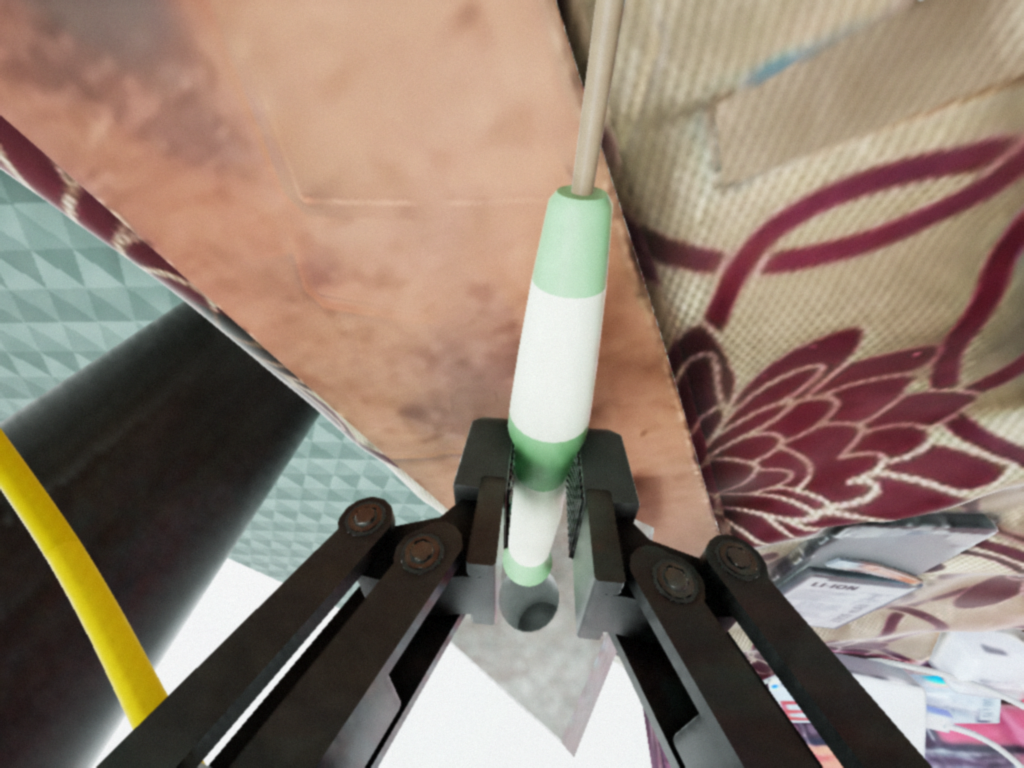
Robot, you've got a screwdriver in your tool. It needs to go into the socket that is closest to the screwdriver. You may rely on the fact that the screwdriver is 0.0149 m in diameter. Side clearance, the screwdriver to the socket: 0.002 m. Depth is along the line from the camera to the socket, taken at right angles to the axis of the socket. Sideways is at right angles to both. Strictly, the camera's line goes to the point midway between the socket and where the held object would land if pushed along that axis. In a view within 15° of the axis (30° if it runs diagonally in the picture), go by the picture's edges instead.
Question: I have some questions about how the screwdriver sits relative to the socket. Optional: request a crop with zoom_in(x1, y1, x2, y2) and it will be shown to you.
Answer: zoom_in(320, 450, 590, 720)
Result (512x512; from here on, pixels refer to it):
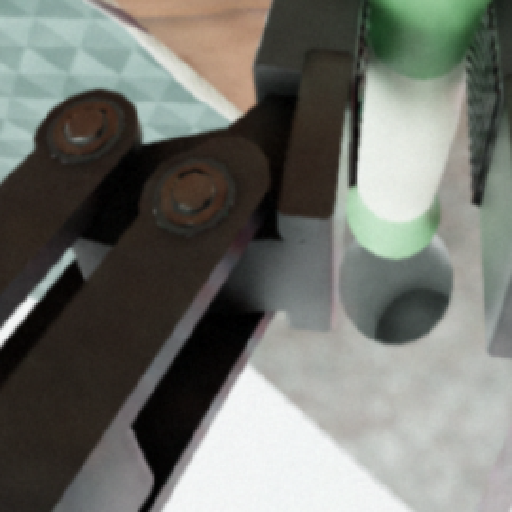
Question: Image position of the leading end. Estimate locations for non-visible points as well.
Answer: (392, 212)
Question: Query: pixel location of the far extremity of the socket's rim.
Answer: (374, 222)
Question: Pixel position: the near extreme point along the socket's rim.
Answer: (419, 339)
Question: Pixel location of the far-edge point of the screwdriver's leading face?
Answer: (376, 169)
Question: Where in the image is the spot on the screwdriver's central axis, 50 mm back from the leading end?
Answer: (418, 34)
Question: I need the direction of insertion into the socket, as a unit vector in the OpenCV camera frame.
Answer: [0.19, 0.74, 0.64]
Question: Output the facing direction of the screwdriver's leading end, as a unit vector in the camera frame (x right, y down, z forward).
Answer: [-0.03, 0.73, 0.69]
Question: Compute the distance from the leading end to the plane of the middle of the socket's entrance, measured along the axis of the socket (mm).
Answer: 10 mm
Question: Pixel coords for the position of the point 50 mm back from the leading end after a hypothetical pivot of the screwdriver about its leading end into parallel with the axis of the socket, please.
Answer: (322, 22)
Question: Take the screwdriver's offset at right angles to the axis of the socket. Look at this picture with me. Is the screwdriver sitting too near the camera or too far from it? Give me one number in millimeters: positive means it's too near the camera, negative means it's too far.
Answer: -5 mm
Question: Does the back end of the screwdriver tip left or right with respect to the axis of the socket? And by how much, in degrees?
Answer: right, 11°
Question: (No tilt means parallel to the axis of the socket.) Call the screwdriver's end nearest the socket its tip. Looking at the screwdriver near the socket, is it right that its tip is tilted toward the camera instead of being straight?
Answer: No
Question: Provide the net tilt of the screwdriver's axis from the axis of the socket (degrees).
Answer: 13°
